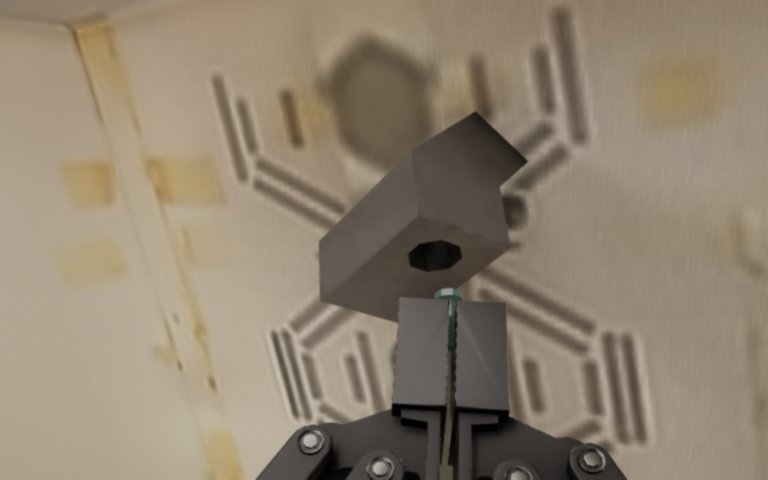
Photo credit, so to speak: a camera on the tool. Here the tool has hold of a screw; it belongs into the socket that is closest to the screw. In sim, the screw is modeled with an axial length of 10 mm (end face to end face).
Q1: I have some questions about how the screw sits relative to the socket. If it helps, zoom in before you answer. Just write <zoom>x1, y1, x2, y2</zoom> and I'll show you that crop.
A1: <zoom>390, 200, 550, 360</zoom>
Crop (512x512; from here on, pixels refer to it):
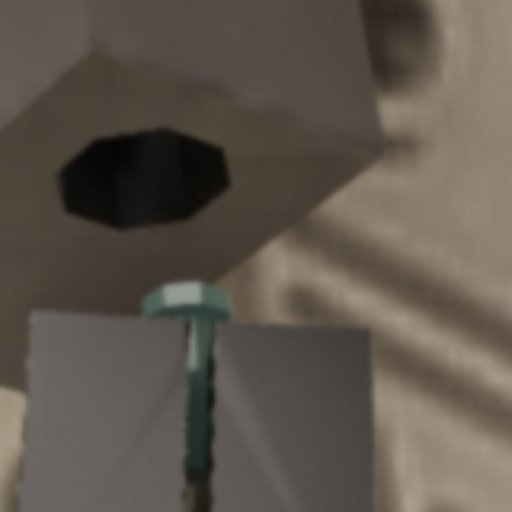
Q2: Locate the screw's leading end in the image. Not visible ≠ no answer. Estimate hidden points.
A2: [186, 295]
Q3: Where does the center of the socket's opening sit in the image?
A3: [143, 180]
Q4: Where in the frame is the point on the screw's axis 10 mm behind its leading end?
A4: [195, 475]
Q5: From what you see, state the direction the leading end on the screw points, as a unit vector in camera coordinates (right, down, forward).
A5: [0.00, -0.87, 0.50]
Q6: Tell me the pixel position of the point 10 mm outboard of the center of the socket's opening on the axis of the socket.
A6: [161, 342]
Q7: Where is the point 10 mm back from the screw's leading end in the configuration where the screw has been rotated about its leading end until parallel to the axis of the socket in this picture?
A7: [208, 467]
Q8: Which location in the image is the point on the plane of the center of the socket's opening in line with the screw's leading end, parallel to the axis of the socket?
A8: [172, 180]
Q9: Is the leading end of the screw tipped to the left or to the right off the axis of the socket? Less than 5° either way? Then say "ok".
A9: ok
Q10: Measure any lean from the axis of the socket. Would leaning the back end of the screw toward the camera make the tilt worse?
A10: No
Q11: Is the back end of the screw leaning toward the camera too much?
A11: No
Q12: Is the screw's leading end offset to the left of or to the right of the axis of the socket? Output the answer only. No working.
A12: Right
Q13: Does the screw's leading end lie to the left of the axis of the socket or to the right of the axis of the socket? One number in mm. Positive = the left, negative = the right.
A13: -2
